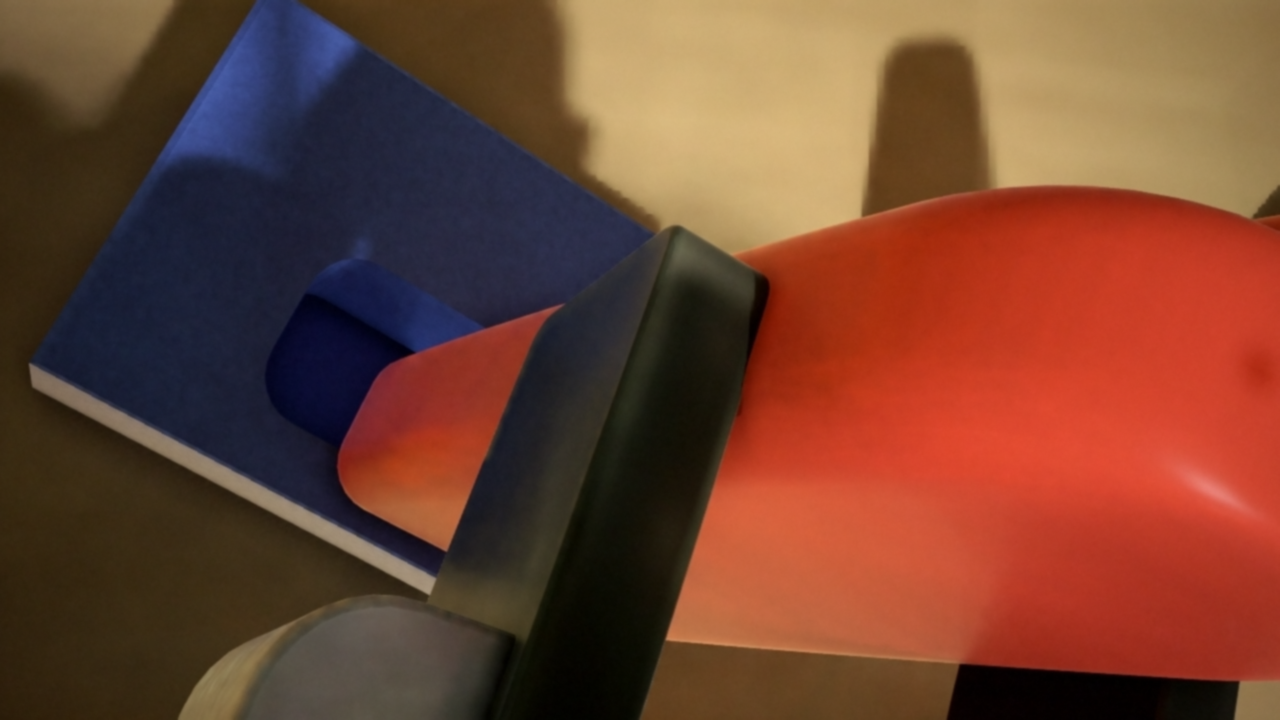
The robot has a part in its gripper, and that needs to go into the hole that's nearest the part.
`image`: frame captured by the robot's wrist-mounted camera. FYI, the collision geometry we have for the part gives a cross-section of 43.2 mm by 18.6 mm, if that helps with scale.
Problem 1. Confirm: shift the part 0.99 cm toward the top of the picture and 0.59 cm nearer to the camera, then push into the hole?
Not yet. Swing the part's back end 3° toward the bottom of the picture and 3° nearer to the camera, pivoting on its leading end. Then make that move, and slide it straight in.
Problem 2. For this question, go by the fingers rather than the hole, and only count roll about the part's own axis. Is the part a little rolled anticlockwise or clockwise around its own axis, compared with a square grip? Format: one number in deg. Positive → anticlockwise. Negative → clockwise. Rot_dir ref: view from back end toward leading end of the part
0
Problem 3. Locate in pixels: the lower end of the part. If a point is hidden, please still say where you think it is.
(520, 499)
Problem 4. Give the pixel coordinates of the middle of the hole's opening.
(462, 415)
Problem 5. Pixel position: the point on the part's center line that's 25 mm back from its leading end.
(608, 490)
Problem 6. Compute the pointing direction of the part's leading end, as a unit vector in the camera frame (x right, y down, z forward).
[-0.43, 0.12, 0.89]
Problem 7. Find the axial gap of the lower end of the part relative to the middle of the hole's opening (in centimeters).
0.33 cm
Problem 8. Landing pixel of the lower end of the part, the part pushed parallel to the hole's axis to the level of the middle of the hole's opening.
(511, 498)
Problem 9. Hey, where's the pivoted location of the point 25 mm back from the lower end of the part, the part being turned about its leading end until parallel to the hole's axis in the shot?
(597, 505)
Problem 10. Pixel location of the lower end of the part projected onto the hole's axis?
(470, 414)
